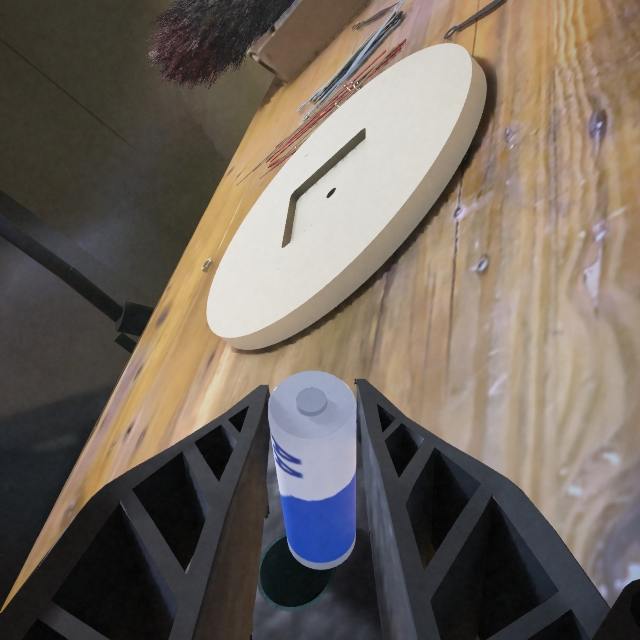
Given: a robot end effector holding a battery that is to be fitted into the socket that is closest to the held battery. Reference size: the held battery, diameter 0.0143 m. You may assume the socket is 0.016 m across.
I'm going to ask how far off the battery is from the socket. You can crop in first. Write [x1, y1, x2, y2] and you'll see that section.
[130, 320, 450, 640]
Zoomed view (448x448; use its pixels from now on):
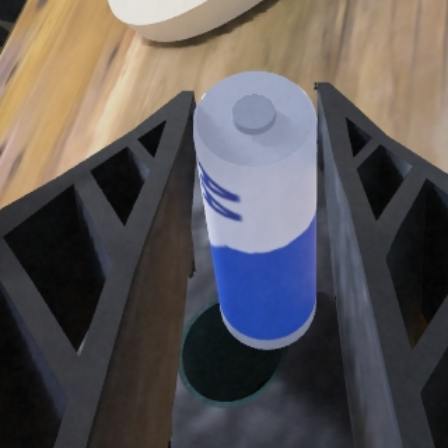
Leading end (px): [268, 305]
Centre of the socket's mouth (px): [232, 348]
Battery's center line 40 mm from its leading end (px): [257, 159]
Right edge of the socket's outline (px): [283, 341]
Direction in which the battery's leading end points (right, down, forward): [0.04, 0.67, 0.74]
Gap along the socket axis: 0.22 cm
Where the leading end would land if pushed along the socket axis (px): [272, 311]
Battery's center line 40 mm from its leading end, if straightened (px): [177, 163]
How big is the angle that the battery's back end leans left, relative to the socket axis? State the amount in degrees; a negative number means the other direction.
-14
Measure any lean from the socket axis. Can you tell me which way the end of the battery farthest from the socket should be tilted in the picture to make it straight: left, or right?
Left
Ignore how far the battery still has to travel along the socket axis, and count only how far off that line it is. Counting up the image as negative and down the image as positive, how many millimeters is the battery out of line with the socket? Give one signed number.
-4.9 mm
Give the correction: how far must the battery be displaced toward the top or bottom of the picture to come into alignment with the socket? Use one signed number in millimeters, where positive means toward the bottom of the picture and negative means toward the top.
+4.9 mm
